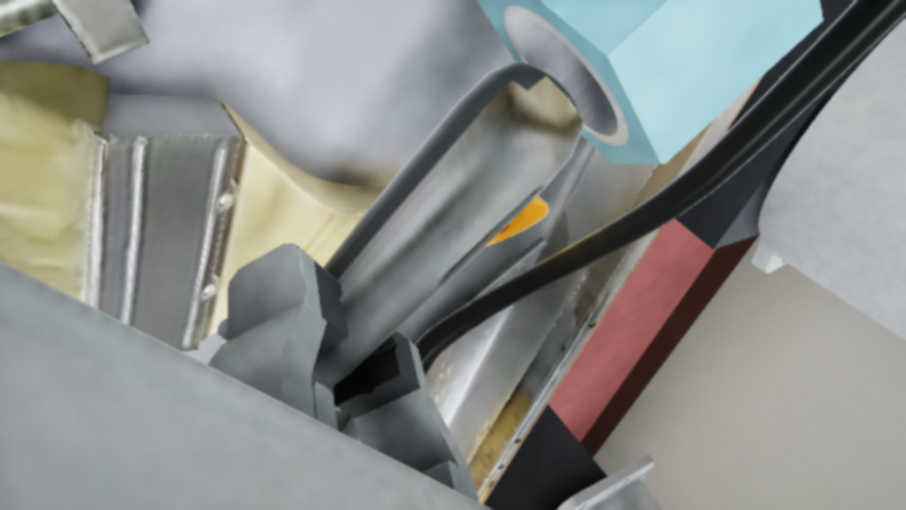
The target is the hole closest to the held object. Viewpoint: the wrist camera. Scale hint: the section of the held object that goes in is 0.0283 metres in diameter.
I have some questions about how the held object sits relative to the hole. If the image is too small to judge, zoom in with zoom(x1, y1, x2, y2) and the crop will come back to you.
zoom(270, 0, 750, 480)
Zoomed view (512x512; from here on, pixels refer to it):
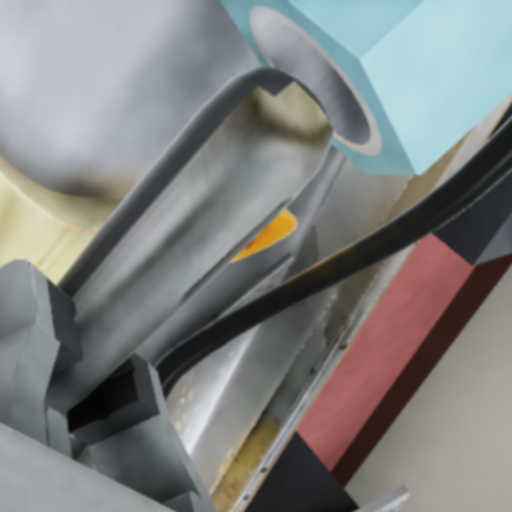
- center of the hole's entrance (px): (313, 84)
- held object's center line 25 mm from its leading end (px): (228, 175)
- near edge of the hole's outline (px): (332, 66)
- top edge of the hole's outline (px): (259, 23)
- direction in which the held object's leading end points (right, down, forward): [0.68, -0.73, 0.02]
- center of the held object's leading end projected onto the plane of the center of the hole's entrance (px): (309, 87)
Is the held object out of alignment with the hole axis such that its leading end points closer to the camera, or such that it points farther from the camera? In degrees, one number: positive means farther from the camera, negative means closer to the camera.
4
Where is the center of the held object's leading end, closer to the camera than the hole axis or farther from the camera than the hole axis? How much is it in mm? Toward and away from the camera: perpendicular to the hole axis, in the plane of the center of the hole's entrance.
3.7 mm farther
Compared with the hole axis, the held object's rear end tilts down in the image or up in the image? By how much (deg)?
4° down
